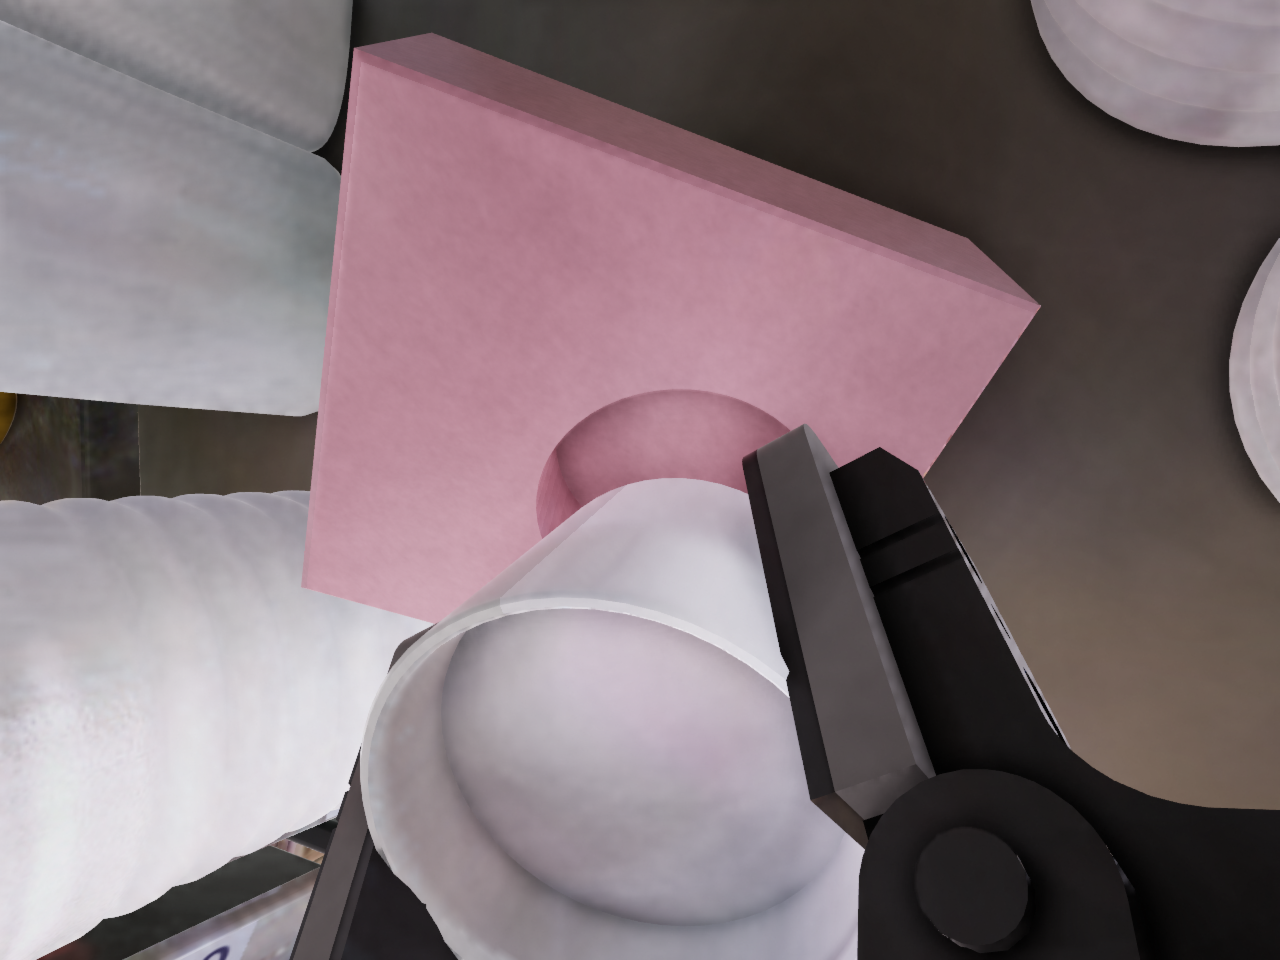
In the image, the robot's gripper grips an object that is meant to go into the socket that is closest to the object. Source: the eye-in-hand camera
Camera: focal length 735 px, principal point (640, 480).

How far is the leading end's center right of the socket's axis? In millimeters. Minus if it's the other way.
1.0
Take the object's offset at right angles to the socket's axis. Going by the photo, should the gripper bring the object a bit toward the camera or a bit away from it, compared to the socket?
A bit away from the camera, 6.8 mm.
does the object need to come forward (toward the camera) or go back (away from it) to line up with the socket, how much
back, 6.8 mm
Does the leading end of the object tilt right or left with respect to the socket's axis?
right
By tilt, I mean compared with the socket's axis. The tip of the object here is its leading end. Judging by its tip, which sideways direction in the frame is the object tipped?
Right
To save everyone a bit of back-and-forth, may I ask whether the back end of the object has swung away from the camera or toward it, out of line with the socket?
Toward
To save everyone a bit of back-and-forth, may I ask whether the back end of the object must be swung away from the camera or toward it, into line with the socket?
Away
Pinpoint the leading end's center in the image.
(684, 627)
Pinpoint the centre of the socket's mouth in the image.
(678, 518)
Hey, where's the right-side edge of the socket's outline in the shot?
(825, 521)
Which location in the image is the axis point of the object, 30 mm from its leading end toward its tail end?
(622, 796)
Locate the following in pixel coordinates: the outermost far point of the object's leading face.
(674, 759)
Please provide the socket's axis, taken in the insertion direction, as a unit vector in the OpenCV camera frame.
[0.06, -0.56, 0.83]
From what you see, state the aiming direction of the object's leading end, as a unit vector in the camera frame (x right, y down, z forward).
[0.24, -0.30, 0.92]
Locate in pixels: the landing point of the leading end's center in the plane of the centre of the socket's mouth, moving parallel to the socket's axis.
(685, 484)
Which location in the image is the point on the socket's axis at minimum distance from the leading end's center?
(675, 664)
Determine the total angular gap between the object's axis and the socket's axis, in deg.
19°
